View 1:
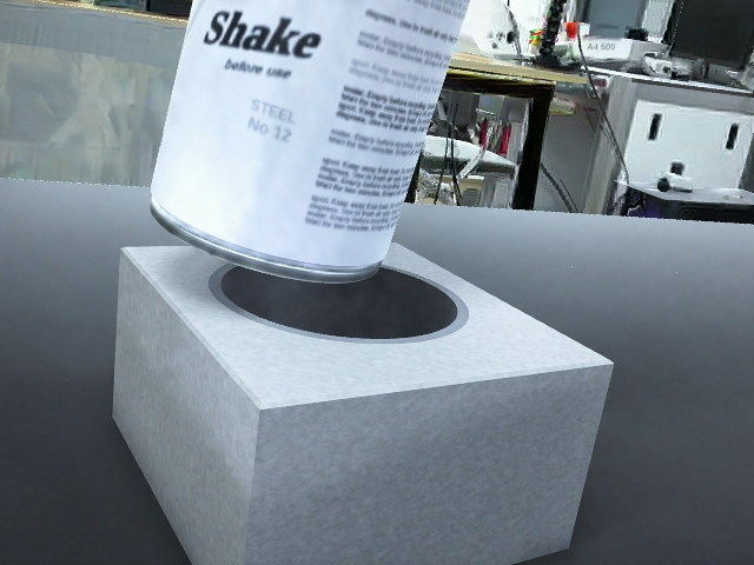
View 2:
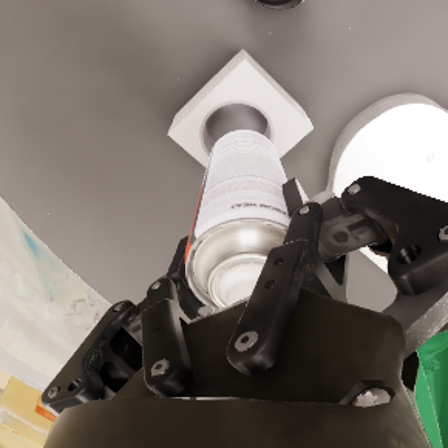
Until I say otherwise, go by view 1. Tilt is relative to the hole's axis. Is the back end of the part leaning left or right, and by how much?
Right, 9°

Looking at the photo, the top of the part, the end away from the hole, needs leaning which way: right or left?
left

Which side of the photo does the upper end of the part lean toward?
The right.

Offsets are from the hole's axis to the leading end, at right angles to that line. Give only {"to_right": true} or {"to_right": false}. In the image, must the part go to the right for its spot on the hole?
{"to_right": true}

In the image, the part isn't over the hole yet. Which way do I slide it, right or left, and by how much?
Right, 17.7 mm

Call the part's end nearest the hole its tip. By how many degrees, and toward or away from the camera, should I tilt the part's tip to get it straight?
2 degrees, toward the camera.

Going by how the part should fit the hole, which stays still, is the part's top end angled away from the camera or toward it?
The top end is angled 2 degrees toward the camera.
